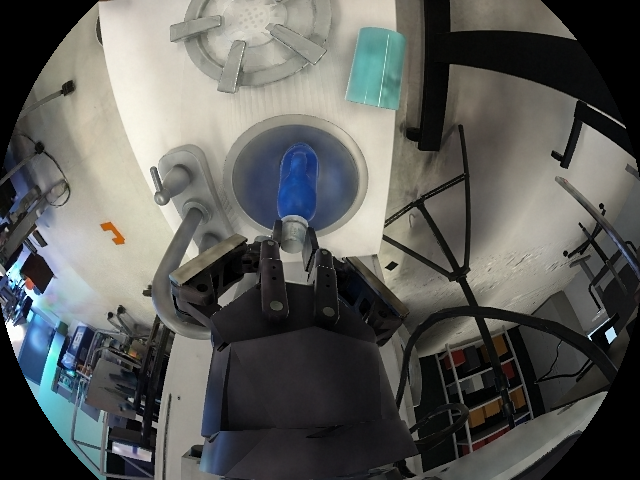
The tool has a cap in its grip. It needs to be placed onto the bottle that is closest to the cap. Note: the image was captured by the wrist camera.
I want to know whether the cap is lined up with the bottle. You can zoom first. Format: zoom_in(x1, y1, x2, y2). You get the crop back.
zoom_in(240, 180, 340, 280)
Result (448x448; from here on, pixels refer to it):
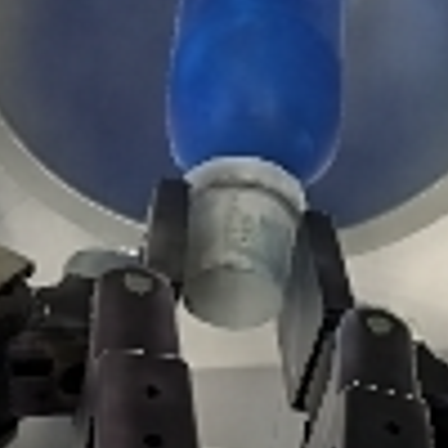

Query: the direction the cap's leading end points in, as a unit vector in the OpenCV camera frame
[-0.01, -0.77, 0.64]

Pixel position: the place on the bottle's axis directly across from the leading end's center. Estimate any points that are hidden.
(250, 202)

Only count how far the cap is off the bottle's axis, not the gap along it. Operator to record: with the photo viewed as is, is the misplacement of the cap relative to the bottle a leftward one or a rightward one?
Leftward

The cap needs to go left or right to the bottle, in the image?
Right

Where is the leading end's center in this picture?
(240, 202)

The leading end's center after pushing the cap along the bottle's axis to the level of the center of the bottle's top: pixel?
(244, 149)

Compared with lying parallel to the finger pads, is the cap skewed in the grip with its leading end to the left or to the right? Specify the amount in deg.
0.6° right

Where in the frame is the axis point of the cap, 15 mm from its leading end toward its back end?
(235, 260)

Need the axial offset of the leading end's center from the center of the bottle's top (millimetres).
17.2

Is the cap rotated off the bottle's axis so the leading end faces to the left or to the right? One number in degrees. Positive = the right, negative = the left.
1.5

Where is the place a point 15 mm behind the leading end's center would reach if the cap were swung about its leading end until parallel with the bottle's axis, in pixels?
(237, 254)

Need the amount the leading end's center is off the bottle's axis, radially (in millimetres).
2.0
